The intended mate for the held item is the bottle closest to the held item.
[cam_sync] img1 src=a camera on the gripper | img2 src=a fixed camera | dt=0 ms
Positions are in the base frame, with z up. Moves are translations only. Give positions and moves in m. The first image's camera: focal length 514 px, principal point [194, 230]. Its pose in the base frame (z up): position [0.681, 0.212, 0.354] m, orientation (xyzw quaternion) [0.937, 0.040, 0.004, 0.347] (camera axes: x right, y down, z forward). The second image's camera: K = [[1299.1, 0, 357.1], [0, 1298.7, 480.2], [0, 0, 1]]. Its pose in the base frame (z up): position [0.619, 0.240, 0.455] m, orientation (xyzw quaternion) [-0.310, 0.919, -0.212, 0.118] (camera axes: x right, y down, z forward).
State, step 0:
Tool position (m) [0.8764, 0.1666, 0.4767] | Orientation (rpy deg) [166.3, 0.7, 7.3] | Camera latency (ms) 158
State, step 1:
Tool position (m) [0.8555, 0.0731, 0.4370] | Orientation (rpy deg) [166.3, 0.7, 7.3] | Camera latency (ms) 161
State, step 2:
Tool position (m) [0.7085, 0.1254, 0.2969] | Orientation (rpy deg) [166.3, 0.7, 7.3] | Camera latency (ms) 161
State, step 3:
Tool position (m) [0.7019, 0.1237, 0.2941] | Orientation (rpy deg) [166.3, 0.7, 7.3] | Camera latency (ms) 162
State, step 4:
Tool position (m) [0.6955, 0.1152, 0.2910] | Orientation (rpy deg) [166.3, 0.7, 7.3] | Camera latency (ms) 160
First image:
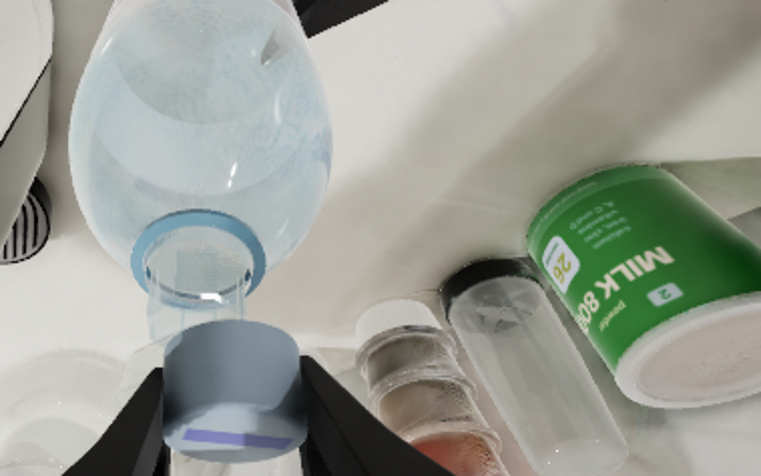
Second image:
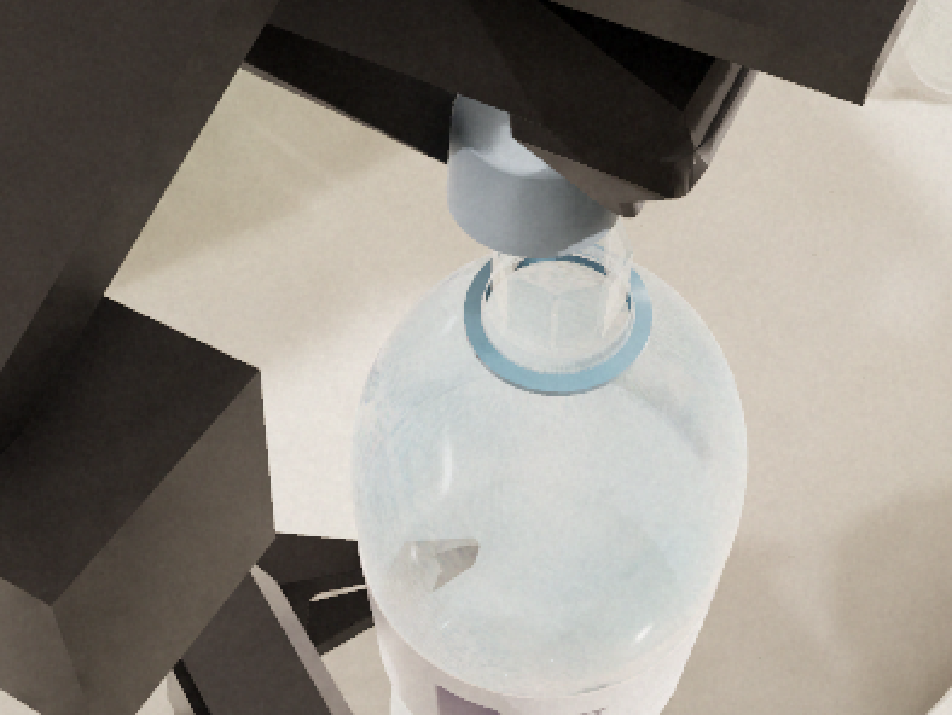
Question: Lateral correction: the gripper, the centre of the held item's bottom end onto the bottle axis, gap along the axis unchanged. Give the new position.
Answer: [0.6880, 0.1177, 0.2910]
